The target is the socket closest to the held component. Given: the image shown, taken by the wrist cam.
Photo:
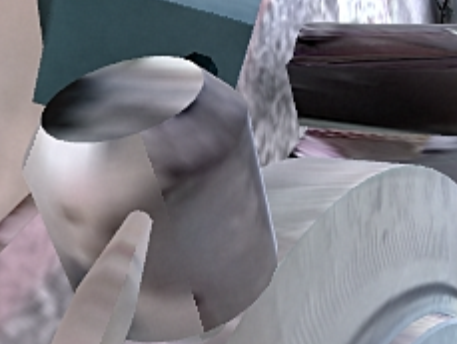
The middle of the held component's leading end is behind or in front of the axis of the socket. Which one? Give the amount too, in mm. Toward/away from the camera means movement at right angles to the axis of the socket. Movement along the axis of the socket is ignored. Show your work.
Leading end at [140, 220], socket at [197, 72]
Gap along the axis ≈ 70.3 mm
Pushed straight in, it lands at [202, 62]
Its miss has a component of 10.9 px toward the viewer
Scale that way ≈ 3.99 px/mm
Offset = 10.9 / 3.99 = 2.7 mm
Final answer: in front, 2.7 mm
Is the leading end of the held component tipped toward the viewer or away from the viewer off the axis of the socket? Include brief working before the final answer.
If it were straight, the held component would be seen about 33° from end-on
It's seen about 38° from end-on
Its rear end leans 38 - 33 = 5° away from the viewer, so its leading end points toward the viewer
Final answer: toward
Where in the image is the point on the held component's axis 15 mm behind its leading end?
[114, 281]
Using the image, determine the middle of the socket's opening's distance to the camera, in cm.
20.0 cm
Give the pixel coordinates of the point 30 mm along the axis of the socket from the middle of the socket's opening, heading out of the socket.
[175, 126]
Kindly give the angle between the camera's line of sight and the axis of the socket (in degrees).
23°
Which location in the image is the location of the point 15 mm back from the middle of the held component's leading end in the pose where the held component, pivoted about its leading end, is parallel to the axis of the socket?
[118, 276]
